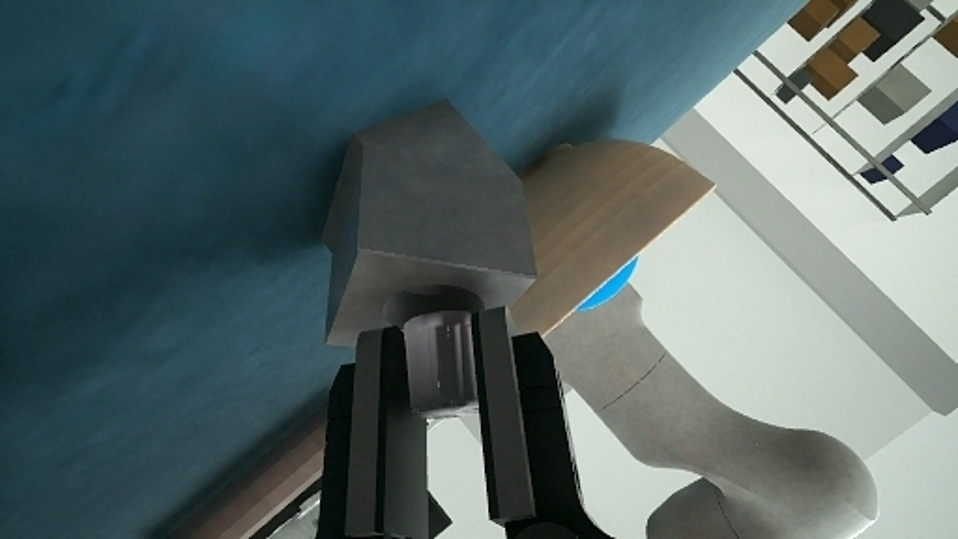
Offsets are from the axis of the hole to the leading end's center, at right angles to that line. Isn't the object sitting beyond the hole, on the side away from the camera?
No
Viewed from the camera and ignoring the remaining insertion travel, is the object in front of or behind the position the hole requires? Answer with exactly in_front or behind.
in_front
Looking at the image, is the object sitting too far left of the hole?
No
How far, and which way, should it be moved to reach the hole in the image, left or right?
2.2 mm left
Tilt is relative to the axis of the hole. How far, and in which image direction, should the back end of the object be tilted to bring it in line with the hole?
2° to the left
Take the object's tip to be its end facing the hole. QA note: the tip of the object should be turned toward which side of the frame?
Right
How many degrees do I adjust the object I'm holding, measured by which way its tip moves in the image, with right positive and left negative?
2°
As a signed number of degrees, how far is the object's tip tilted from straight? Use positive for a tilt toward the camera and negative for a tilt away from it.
+10°
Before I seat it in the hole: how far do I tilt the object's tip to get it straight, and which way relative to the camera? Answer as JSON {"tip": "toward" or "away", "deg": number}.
{"tip": "away", "deg": 10}
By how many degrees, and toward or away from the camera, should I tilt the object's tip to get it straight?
10 degrees, away from the camera.
